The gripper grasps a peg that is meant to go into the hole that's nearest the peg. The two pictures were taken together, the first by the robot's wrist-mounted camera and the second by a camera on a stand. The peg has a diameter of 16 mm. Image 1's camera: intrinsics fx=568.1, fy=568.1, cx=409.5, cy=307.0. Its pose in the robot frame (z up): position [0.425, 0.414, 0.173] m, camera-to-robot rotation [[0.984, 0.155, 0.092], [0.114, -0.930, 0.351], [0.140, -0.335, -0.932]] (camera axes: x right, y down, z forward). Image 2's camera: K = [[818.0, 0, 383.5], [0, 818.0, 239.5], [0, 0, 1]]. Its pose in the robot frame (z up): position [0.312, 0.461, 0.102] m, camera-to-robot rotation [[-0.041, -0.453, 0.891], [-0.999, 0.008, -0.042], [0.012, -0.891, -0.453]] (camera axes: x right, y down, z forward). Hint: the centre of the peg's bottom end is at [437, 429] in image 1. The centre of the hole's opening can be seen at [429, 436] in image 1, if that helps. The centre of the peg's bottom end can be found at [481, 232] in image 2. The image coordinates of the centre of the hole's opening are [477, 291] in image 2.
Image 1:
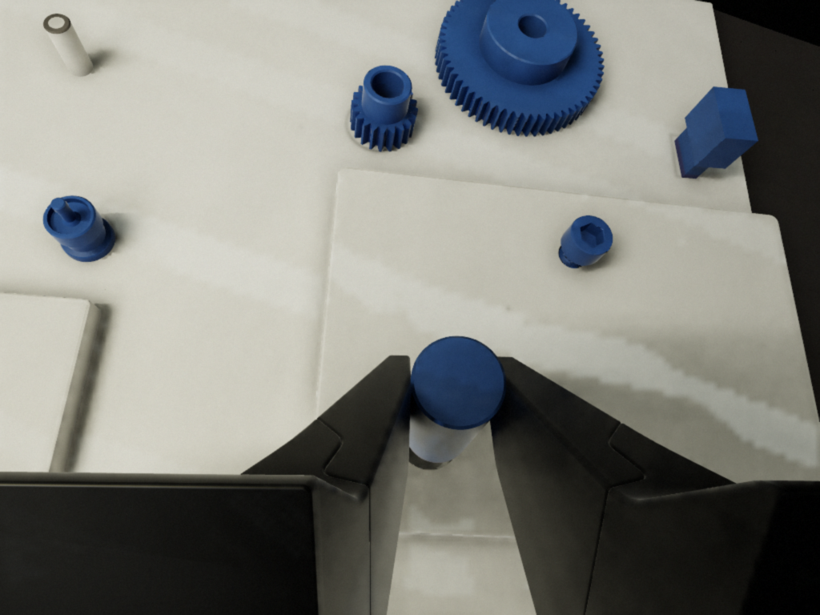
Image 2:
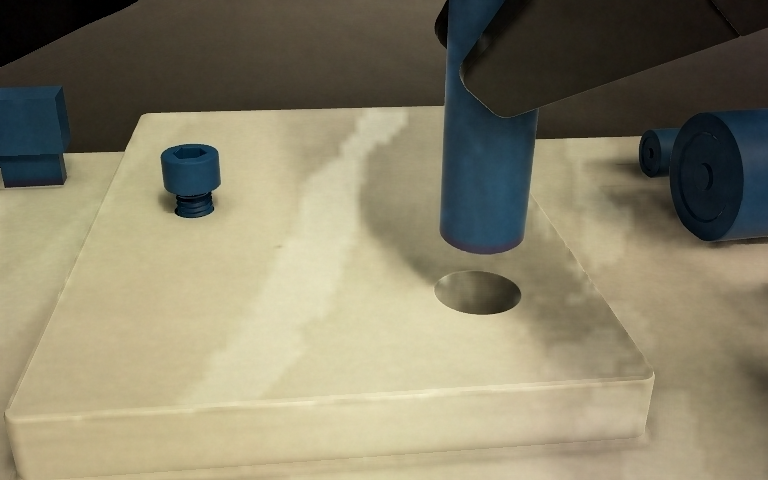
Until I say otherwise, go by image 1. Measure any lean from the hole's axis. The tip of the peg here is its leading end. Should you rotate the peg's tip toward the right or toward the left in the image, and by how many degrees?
Toward the left, 6.3°

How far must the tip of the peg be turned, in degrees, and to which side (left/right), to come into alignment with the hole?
6.3 degrees, left

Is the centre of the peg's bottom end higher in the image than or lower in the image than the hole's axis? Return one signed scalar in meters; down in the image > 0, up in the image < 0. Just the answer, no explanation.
0.000

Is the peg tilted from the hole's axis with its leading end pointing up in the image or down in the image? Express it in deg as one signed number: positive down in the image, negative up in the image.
1.7

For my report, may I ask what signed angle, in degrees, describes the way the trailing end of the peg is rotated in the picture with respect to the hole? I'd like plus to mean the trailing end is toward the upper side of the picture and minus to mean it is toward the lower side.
+1.7°
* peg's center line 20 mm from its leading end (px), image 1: [444, 414]
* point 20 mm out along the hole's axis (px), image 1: [444, 426]
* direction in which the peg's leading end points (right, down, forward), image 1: [-0.03, 0.37, 0.93]
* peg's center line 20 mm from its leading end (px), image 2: [489, 136]
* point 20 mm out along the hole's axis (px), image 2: [484, 198]
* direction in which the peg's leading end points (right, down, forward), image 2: [0.00, 0.83, 0.55]
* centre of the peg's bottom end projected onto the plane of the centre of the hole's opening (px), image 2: [477, 292]
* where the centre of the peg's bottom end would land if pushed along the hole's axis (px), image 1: [428, 436]
